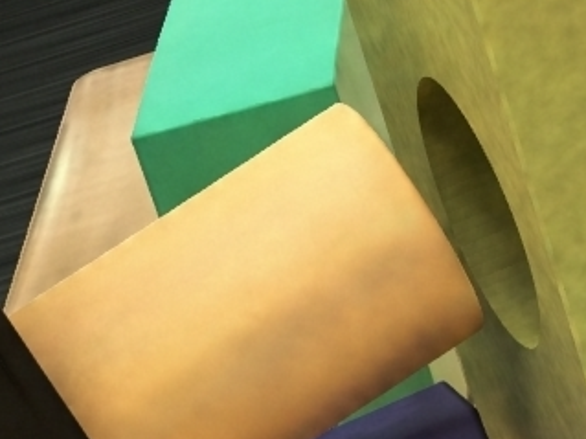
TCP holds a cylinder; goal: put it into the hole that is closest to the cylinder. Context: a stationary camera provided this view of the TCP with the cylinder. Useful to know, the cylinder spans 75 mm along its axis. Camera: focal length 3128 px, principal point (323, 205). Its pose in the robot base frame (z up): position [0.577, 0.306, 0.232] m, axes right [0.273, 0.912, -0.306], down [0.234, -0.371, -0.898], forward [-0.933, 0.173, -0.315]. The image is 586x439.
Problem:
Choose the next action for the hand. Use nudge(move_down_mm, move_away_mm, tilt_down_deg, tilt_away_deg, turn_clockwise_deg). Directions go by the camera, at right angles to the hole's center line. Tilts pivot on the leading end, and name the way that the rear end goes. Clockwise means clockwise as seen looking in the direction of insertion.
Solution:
nudge(3.5, -9.7, -10, -4, 0)
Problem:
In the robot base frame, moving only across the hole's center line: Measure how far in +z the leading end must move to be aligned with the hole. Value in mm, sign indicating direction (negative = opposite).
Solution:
0.0
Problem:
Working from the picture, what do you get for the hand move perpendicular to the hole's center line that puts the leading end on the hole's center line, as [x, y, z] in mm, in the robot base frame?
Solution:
[10.3, 0.0, 0.0]
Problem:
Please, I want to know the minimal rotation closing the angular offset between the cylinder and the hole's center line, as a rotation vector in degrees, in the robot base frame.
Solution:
[-11, 0, 0]
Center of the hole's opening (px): (477, 213)
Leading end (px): (413, 214)
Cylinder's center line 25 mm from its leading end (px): (271, 303)
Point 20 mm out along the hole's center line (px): (352, 264)
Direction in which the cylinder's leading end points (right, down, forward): [0.84, -0.53, 0.11]
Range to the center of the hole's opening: 45.9 cm
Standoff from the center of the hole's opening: 7.0 mm
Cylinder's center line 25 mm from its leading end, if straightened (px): (259, 277)
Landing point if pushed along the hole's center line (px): (455, 196)
